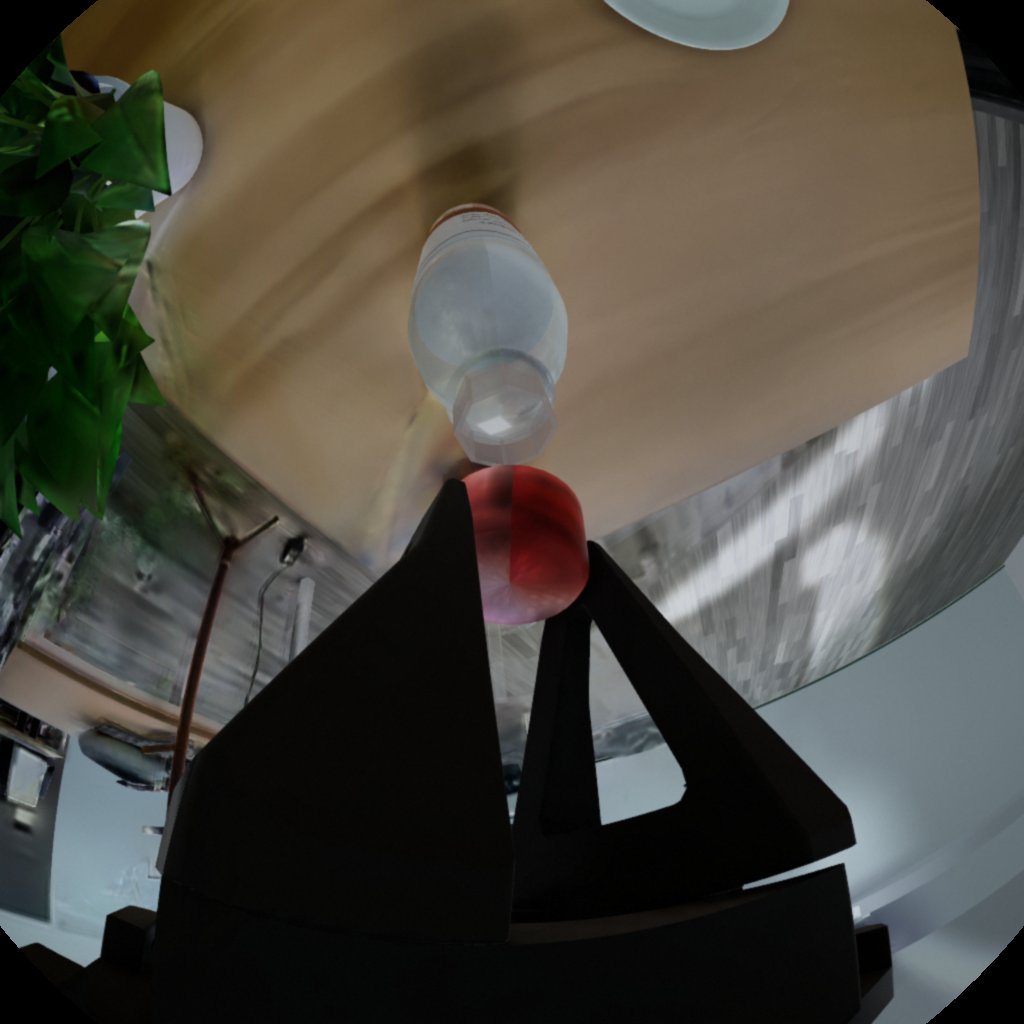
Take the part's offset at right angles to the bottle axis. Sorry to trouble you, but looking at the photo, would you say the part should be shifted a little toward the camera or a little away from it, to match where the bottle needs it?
toward
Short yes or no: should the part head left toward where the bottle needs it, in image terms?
No
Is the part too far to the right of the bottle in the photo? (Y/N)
N
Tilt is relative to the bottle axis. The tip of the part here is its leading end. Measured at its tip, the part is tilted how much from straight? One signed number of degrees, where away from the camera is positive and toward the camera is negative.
+5°
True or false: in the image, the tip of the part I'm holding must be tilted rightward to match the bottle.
False
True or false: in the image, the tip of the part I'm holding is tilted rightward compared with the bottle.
True
